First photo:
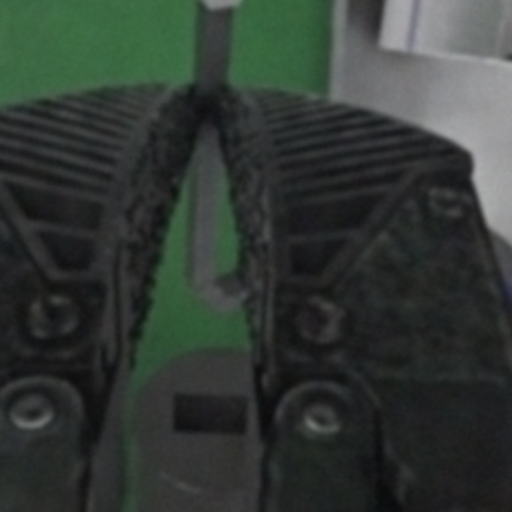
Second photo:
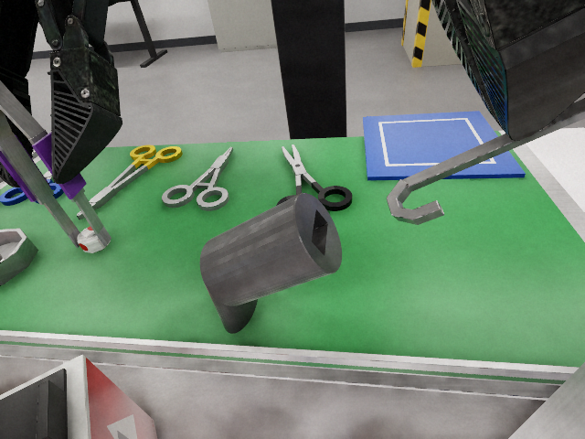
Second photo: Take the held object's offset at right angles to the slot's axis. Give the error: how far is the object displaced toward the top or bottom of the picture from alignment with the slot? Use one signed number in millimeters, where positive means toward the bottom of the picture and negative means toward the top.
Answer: +3 mm
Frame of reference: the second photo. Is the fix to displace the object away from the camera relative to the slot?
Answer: No
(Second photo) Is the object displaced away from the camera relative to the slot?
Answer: Yes
